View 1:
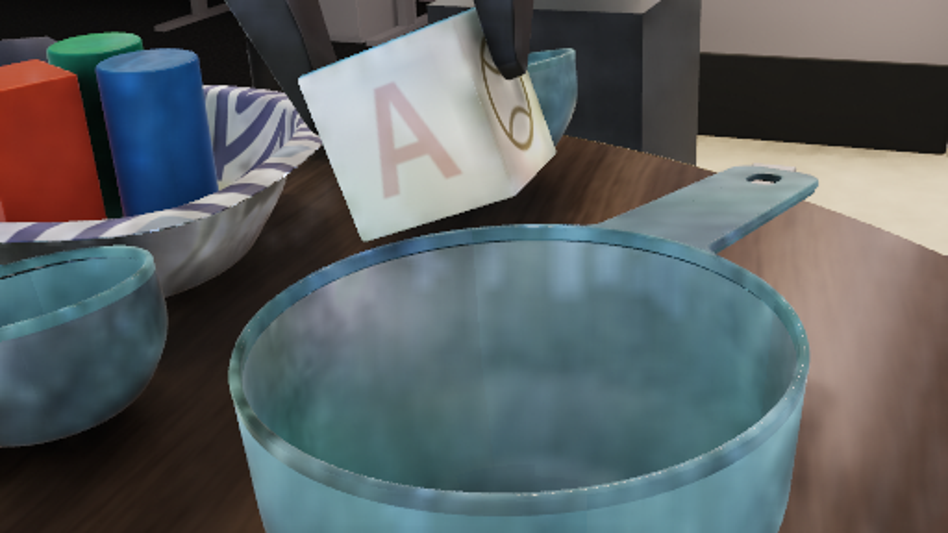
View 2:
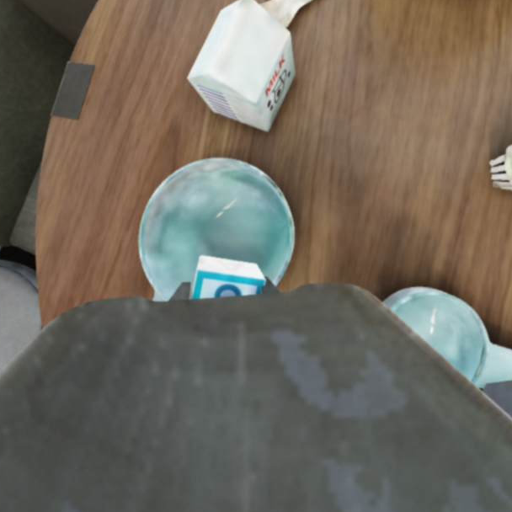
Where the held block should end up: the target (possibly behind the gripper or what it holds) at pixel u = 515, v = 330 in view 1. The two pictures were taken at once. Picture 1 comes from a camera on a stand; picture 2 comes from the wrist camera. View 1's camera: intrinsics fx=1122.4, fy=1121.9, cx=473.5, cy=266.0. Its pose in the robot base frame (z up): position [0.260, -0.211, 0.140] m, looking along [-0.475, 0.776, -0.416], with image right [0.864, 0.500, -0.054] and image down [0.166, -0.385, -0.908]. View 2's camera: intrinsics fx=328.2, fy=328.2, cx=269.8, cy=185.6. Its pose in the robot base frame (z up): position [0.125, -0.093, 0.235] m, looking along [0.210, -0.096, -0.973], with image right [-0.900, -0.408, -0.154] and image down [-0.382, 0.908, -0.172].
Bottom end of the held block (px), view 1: (463, 197)
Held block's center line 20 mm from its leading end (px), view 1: (423, 91)
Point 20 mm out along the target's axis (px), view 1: (510, 214)
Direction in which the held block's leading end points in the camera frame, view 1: [0.35, 0.91, 0.21]
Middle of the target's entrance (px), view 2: (213, 234)
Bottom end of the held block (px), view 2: (223, 288)
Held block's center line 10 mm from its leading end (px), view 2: (224, 294)
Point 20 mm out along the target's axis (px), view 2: (200, 233)
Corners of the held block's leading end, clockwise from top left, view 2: (199, 254), (257, 263), (246, 321), (188, 314)
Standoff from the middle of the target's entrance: 12.3 mm
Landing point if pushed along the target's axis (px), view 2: (230, 285)
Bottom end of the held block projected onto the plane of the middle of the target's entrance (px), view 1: (467, 260)

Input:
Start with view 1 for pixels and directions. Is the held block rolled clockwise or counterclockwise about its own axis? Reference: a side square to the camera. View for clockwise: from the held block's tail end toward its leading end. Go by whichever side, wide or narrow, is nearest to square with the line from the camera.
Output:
Clockwise

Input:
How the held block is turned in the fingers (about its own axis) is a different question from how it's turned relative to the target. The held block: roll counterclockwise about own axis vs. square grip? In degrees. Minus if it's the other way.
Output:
-12

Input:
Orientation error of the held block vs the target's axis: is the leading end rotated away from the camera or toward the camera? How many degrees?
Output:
Toward, 12°

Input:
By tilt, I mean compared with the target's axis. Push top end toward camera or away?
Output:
toward

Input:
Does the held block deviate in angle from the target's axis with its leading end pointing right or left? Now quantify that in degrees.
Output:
Right, 17°

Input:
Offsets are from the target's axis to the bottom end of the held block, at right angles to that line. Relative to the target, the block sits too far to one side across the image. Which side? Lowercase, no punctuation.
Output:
left

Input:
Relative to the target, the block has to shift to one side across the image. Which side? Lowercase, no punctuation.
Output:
right

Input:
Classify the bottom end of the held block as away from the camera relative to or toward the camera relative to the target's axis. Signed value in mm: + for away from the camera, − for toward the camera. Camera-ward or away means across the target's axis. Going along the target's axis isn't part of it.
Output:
28.3

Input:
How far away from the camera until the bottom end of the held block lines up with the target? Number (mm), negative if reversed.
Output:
-28.3

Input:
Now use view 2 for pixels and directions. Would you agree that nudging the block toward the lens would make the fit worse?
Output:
Yes

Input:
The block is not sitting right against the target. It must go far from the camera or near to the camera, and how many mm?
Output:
Far from the camera, by 6.4 mm.
